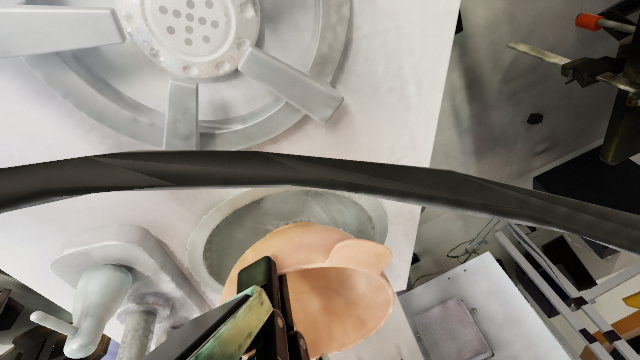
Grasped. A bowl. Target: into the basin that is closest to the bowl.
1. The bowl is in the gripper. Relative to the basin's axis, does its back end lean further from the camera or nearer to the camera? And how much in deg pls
4 degrees nearer

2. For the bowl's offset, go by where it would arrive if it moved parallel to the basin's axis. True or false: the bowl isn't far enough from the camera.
True

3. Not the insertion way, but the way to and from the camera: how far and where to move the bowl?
5.0 mm farther from the camera

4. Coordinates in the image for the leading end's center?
(299, 254)

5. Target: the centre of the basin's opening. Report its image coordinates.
(294, 252)

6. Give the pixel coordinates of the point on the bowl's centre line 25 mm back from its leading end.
(304, 280)

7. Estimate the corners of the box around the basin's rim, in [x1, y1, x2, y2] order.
[203, 190, 374, 296]

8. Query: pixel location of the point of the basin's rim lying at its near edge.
(282, 191)

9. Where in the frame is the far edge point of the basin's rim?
(302, 293)

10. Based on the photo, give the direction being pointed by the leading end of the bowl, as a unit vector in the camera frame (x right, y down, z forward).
[-0.18, -0.60, 0.78]

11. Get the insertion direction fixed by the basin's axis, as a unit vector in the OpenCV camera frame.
[-0.21, -0.65, 0.73]

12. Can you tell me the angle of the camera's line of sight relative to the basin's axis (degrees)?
55

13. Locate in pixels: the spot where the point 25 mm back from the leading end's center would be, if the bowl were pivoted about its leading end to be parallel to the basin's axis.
(305, 282)

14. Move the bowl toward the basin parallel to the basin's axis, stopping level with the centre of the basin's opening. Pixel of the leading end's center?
(298, 247)
